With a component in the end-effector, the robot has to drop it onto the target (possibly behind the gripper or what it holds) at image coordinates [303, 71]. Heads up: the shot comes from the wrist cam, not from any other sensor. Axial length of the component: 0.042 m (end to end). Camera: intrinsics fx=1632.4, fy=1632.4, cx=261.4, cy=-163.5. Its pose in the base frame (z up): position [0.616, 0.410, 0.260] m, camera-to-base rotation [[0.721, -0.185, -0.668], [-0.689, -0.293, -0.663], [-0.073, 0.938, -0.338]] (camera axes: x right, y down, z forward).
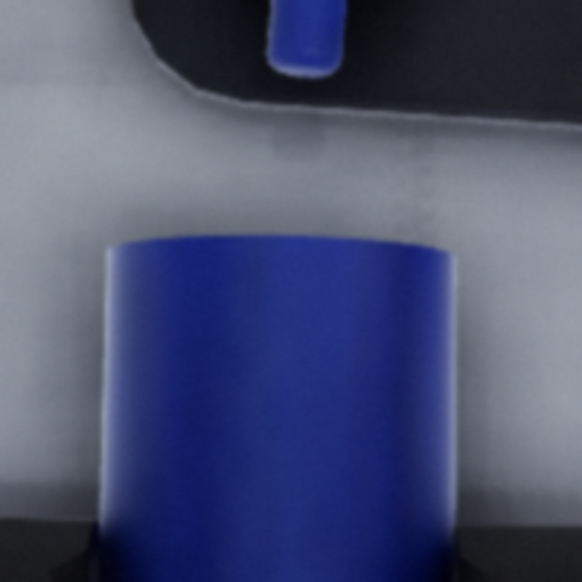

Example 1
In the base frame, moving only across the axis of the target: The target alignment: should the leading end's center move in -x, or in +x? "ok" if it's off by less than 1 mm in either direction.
-x

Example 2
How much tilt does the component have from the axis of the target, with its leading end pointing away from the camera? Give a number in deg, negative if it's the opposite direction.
1

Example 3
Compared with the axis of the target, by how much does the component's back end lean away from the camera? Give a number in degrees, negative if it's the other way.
-1

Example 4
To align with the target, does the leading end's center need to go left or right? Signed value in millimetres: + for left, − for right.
-1

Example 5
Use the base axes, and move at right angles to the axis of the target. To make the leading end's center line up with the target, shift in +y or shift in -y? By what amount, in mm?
-y, 3 mm

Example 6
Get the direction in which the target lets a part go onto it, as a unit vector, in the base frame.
[0.00, 0.00, -1.00]

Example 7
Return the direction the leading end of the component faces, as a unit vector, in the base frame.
[-0.05, 0.03, -1.00]

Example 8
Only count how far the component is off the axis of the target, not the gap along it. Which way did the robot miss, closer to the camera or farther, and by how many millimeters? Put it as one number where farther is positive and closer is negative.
-3 mm

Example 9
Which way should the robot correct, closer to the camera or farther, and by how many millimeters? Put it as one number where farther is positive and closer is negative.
+3 mm

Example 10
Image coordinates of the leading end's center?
[281, 256]

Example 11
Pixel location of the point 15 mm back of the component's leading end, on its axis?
[276, 554]

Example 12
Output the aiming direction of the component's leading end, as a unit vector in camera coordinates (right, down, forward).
[0.02, -0.94, 0.35]

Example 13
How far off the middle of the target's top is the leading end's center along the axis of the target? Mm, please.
11 mm

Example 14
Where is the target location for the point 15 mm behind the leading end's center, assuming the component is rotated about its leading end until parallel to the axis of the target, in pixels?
[261, 554]

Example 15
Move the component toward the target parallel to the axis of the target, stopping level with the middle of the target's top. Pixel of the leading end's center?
[294, 60]

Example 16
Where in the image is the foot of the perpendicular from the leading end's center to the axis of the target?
[290, 262]
